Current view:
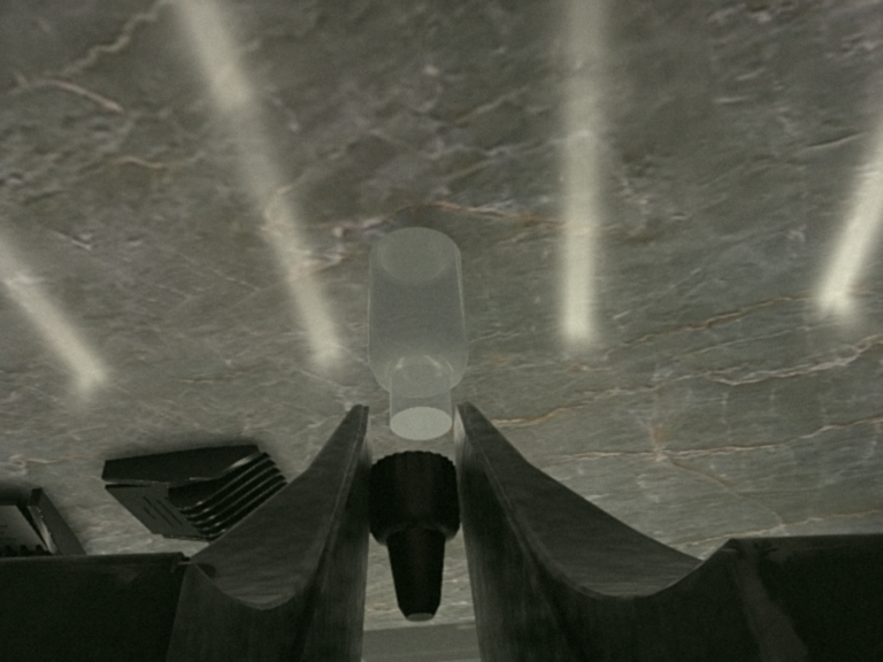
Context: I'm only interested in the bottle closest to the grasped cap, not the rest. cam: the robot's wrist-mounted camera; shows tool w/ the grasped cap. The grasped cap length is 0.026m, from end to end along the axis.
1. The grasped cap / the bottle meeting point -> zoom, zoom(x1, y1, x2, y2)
zoom(300, 282, 680, 662)
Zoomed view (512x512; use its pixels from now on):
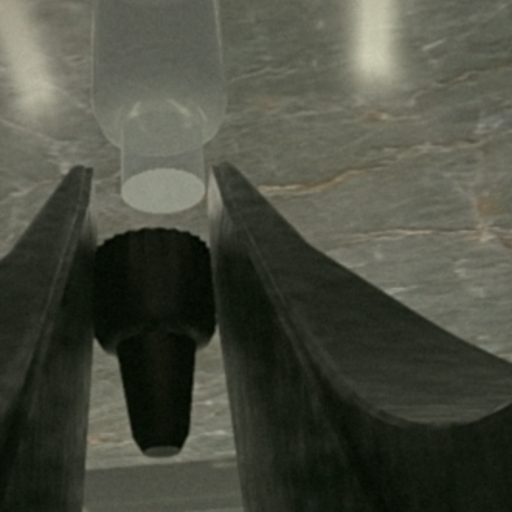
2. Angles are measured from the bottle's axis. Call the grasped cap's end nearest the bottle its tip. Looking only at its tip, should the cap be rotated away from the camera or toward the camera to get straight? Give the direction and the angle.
Away from the camera, 2°
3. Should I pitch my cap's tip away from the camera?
Yes.
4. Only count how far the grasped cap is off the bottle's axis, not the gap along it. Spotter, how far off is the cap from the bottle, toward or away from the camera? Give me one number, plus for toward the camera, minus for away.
+3.4 mm
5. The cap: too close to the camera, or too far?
Too close
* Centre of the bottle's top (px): (163,191)
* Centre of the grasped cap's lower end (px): (151,254)
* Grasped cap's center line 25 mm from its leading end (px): (161,448)
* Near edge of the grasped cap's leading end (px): (150,226)
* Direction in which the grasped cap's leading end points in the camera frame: [-0.07, -0.81, 0.59]
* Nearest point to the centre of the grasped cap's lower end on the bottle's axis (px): (165,266)
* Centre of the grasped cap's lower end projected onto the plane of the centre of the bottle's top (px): (149,179)
